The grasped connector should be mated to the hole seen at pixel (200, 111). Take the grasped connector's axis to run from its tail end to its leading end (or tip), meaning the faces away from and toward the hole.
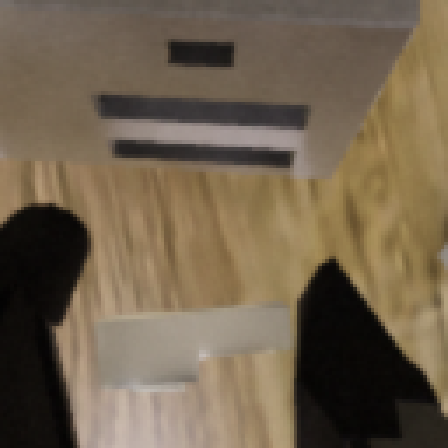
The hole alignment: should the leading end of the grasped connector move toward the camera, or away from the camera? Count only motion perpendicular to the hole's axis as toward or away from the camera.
Toward
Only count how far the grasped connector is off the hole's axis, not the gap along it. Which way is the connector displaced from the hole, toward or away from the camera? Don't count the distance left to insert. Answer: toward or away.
away
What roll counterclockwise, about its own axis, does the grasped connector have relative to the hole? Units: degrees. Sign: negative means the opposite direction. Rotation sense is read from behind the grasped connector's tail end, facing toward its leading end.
-1
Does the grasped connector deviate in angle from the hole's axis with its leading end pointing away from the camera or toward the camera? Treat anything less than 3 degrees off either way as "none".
Toward
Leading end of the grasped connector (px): (191, 310)
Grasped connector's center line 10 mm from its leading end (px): (198, 384)
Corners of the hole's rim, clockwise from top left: (89, 93), (313, 105), (304, 129), (98, 117)
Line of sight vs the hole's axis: 73 degrees
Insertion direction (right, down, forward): [0.08, -0.98, 0.17]
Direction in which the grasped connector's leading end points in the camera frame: [-0.09, -1.00, 0.02]
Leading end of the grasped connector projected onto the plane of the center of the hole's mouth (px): (203, 145)
